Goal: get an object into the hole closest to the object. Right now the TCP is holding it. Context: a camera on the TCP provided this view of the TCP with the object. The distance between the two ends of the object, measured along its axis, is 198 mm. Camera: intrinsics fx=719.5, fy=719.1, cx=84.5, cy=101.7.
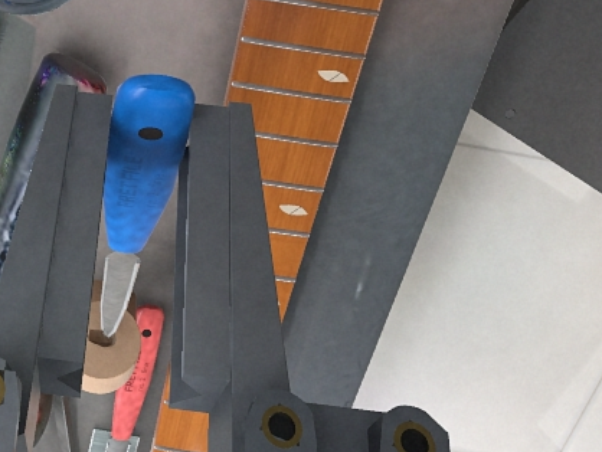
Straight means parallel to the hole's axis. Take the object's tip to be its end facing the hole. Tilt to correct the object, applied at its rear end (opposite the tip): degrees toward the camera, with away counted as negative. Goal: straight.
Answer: -5°
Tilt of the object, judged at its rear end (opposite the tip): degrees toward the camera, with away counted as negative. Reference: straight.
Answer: 5°
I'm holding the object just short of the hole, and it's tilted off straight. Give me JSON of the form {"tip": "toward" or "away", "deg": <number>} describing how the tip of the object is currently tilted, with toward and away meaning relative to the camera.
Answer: {"tip": "away", "deg": 5}
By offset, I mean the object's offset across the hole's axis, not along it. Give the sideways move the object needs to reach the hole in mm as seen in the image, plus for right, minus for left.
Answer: -2 mm
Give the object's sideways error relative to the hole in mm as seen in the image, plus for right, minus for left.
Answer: +2 mm
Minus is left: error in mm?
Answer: 2 mm
